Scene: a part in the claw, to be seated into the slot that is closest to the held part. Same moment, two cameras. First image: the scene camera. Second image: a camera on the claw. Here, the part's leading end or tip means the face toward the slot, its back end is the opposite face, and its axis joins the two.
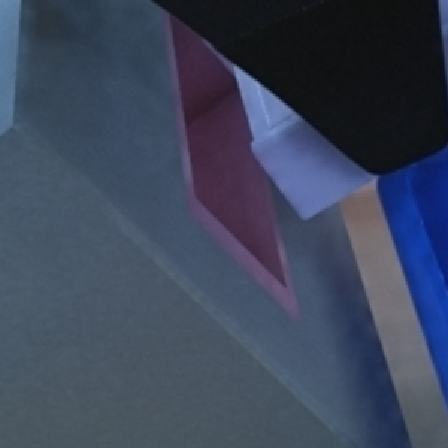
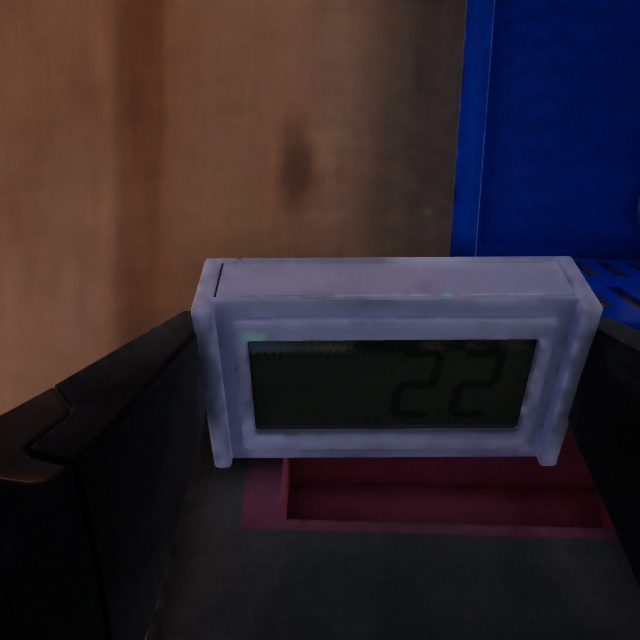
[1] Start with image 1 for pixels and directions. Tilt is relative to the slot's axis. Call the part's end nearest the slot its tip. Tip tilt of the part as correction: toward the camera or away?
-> As correction, the tip should be tilted 4° away from the camera.

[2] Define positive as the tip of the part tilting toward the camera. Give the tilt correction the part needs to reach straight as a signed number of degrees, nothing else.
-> -4

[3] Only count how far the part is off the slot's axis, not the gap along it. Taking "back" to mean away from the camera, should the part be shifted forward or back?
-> forward

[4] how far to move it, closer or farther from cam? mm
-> closer, 14.6 mm

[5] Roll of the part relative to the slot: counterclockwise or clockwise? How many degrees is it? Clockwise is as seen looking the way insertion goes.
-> 2 deg counterclockwise

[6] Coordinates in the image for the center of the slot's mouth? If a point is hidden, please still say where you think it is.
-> (221, 132)

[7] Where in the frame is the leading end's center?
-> (250, 94)

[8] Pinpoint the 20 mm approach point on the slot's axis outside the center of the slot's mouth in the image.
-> (328, 50)

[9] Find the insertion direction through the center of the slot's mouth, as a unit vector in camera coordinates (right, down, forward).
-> [-0.73, 0.54, 0.42]

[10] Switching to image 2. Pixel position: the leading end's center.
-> (381, 437)

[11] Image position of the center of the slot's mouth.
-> (460, 473)

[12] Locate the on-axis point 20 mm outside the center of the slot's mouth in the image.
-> (479, 399)

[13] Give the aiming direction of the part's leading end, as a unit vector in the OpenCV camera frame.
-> [0.01, 0.81, 0.58]

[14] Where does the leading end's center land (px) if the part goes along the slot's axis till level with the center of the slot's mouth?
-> (380, 450)

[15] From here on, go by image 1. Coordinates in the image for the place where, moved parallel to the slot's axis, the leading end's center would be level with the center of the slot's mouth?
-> (231, 109)
